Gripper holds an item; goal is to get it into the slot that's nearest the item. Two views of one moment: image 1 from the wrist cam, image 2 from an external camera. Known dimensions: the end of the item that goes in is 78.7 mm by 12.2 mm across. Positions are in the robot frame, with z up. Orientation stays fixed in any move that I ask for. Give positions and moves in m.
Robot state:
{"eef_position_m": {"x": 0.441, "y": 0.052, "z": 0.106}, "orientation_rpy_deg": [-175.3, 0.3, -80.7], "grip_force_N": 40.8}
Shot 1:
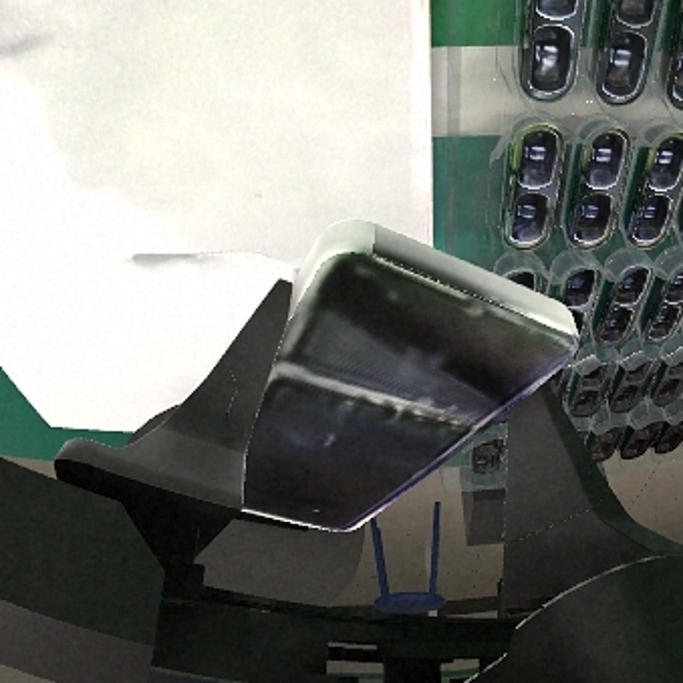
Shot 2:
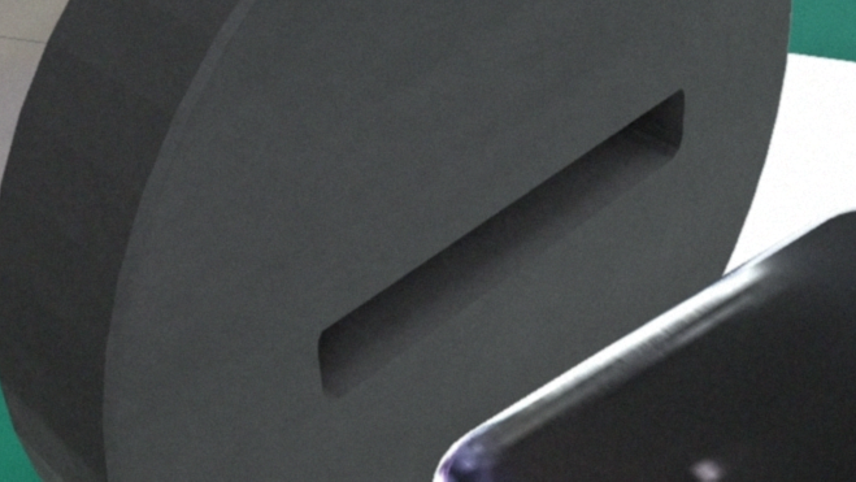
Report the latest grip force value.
40.8 N

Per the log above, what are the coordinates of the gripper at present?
{"x": 0.441, "y": 0.052, "z": 0.106}
